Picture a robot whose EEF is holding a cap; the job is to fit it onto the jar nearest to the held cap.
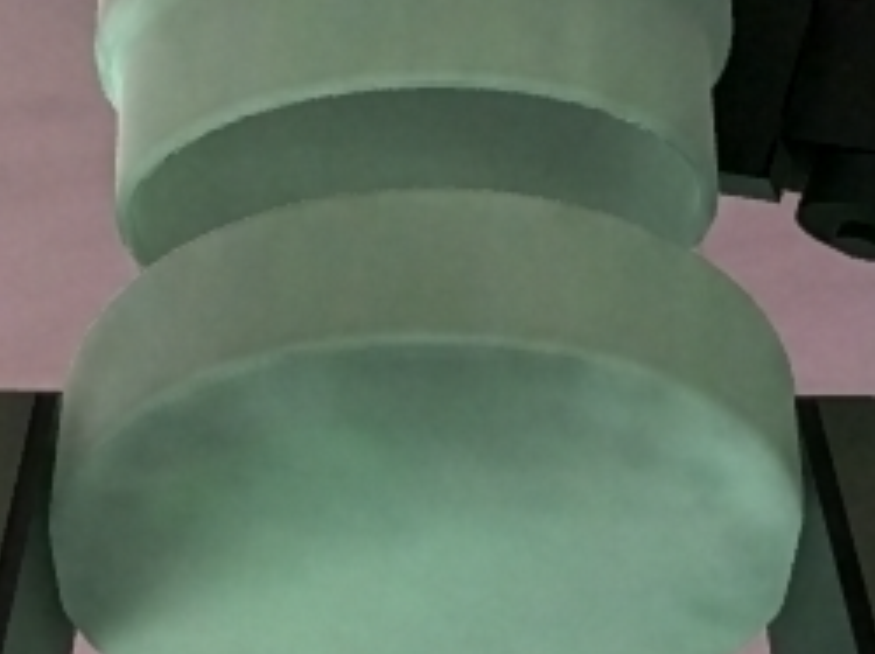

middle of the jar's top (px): [419, 226]
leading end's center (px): [427, 419]
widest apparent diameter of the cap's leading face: 731 px
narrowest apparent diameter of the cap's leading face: 430 px
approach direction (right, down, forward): [-0.01, -0.93, 0.38]
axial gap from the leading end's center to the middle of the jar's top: 14.9 mm
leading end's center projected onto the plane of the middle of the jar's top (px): [422, 239]
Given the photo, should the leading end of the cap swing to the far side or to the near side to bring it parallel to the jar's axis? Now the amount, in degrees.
near side, 15°
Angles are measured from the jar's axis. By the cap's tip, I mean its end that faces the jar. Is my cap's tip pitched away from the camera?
Yes.
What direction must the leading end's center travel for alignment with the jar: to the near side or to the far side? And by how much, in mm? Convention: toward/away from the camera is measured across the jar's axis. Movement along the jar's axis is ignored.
near side, 2.3 mm
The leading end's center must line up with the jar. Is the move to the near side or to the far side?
near side
